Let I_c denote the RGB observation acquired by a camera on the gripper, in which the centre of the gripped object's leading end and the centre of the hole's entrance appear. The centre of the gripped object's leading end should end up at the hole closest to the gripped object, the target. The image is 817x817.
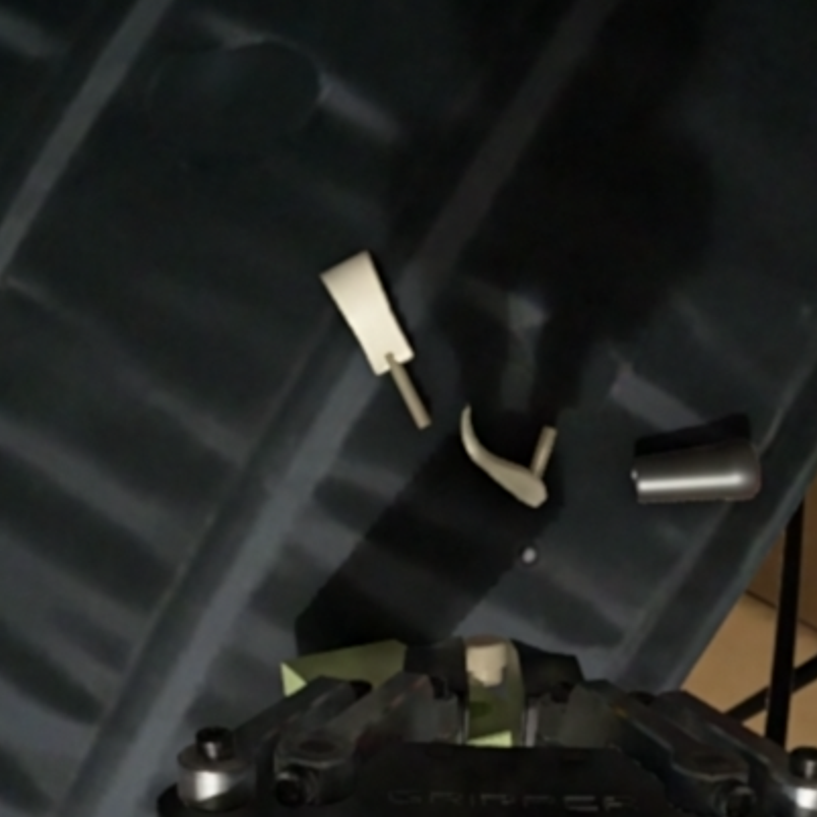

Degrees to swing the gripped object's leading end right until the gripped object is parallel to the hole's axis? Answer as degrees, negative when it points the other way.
0.5
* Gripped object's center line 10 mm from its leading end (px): [482, 640]
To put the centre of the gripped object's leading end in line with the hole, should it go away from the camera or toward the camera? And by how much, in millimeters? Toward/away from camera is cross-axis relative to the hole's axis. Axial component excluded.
Away, 2.3 mm
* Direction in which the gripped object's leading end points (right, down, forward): [0.08, 0.99, 0.15]
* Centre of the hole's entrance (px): [468, 710]
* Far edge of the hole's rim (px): [467, 701]
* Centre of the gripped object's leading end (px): [485, 680]
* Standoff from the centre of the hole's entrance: 7.9 mm
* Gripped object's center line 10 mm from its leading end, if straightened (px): [482, 640]
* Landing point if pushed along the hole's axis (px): [488, 711]
